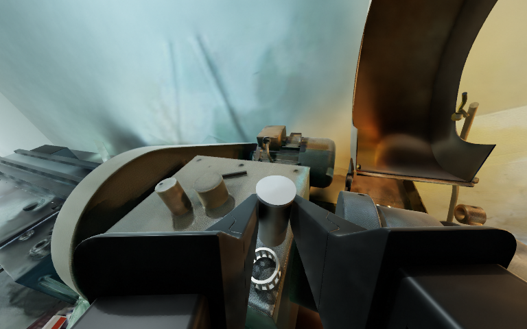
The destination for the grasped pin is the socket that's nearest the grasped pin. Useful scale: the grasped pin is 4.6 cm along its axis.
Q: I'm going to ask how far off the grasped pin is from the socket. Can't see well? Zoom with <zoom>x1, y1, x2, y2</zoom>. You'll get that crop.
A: <zoom>210, 140, 360, 290</zoom>
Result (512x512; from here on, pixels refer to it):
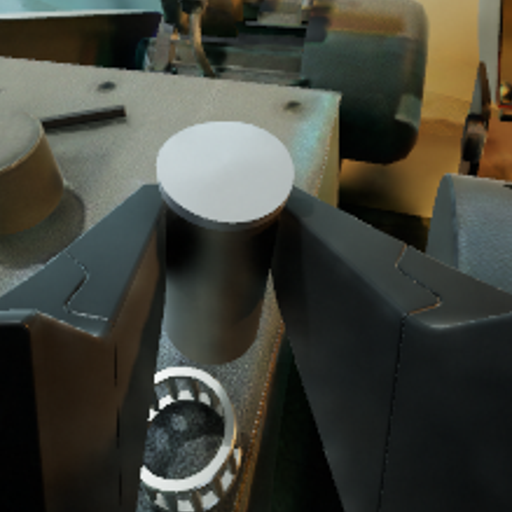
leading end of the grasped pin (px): (211, 318)
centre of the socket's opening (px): (177, 423)
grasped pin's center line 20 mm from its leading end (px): (216, 261)
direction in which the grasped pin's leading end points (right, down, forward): [-0.02, 0.79, 0.61]
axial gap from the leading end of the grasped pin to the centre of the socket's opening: 17.8 mm
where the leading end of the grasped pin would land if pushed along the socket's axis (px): (220, 361)
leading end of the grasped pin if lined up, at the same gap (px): (162, 382)

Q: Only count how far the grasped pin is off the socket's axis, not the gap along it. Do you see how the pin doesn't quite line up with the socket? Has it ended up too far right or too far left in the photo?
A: It's ended up too far right.

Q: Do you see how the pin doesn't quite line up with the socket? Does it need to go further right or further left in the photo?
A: It needs to go further left.

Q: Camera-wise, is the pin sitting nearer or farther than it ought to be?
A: farther

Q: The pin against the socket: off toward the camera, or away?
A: away

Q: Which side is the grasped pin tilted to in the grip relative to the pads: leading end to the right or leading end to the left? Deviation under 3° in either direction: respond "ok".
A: ok

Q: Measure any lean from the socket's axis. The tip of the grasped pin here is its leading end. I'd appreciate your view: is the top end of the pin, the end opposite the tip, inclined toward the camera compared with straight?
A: Yes

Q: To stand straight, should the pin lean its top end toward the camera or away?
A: away
